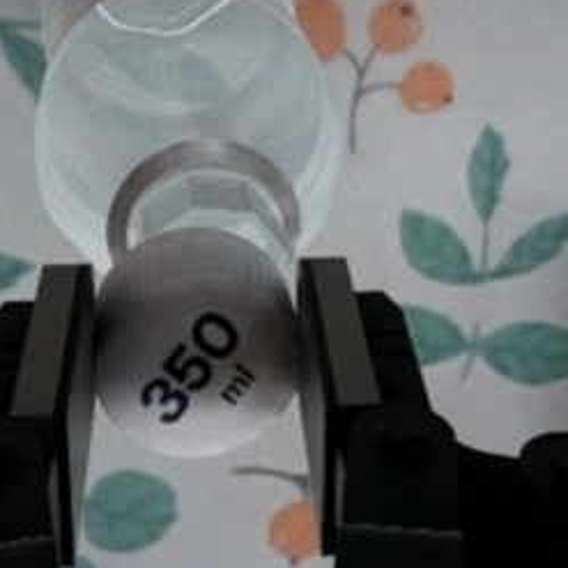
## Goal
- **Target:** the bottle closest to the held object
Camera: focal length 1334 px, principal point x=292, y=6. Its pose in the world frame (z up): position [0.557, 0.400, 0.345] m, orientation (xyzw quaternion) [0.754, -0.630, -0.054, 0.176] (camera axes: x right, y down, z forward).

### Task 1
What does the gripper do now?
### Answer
Swing the held object's rear end 3 degrees farther from the camera, pivoting on its leading end. Move the held object 3.8 mm right. Then slide it straight on.
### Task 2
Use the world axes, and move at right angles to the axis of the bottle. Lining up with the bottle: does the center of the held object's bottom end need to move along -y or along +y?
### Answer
-y
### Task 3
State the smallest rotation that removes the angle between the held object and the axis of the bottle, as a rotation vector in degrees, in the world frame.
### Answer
[1, -3, 0]
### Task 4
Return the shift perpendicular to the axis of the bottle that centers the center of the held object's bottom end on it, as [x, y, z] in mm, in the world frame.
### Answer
[1.4, -3.6, 0.0]
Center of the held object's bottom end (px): x=192, y=316
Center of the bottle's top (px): x=212, y=275
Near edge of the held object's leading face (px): x=179, y=227
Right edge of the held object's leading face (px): x=290, y=300
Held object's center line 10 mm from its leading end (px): x=197, y=352
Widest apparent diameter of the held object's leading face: 200 px
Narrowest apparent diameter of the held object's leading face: 175 px
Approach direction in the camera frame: [-0.14, -0.33, 0.93]
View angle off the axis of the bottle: 31 degrees
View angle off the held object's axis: 30 degrees
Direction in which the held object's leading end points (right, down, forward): [-0.14, -0.29, 0.95]
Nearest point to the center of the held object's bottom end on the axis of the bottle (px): x=217, y=310
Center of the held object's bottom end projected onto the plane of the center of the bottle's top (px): x=187, y=280
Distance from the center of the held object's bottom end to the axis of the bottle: 3.8 mm
